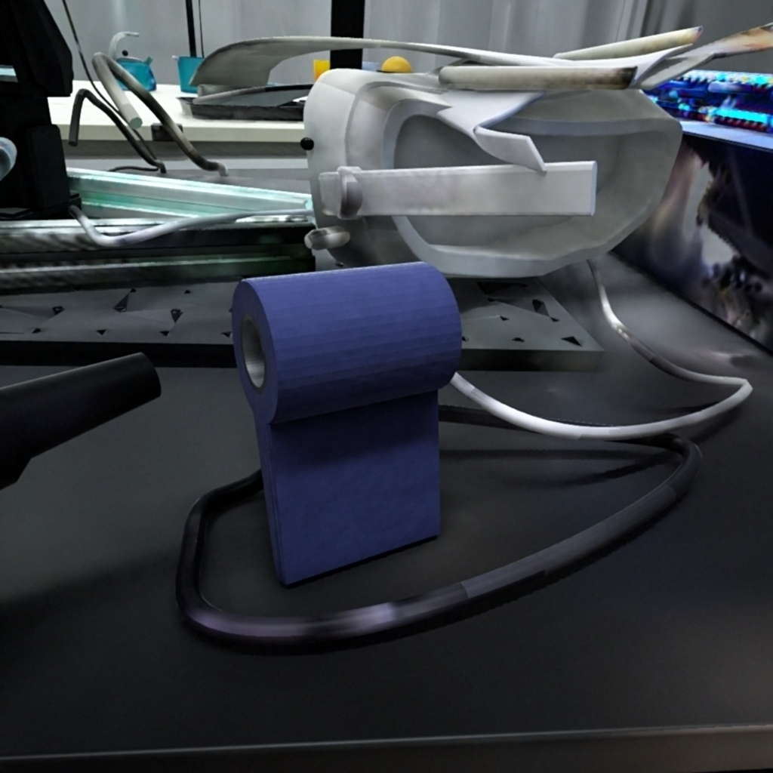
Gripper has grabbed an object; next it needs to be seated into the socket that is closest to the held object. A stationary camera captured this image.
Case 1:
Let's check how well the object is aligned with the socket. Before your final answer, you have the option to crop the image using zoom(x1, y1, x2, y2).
zoom(0, 160, 370, 530)
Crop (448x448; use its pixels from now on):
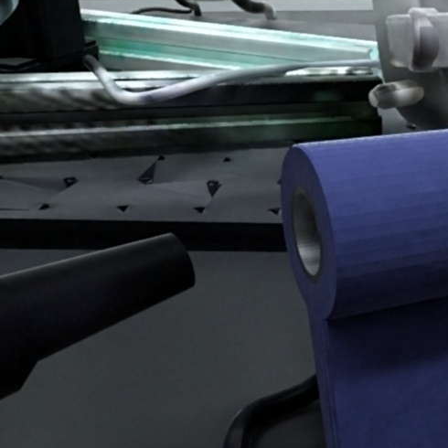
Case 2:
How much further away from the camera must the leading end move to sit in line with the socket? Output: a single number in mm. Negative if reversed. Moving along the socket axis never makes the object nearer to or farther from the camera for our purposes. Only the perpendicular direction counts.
2.9
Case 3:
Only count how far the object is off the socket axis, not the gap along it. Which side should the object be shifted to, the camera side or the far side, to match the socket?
The far side, 2.9 mm.
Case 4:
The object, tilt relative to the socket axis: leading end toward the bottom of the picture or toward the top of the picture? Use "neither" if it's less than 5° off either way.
up
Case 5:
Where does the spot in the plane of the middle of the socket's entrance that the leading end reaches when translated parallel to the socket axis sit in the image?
(311, 239)
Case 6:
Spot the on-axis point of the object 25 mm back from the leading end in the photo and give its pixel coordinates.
(26, 318)
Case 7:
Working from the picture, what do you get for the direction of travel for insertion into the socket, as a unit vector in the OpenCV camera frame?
[0.87, -0.17, 0.45]
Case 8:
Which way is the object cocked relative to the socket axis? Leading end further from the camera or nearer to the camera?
further
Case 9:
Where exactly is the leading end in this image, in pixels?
(181, 260)
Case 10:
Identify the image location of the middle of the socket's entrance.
(306, 234)
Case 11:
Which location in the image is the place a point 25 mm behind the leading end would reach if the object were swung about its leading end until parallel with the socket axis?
(14, 286)
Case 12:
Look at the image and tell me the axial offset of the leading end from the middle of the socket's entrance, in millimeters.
23.2 mm
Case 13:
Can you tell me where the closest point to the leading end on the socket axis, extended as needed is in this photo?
(177, 253)
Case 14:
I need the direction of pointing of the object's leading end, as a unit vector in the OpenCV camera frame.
[0.72, -0.37, 0.59]
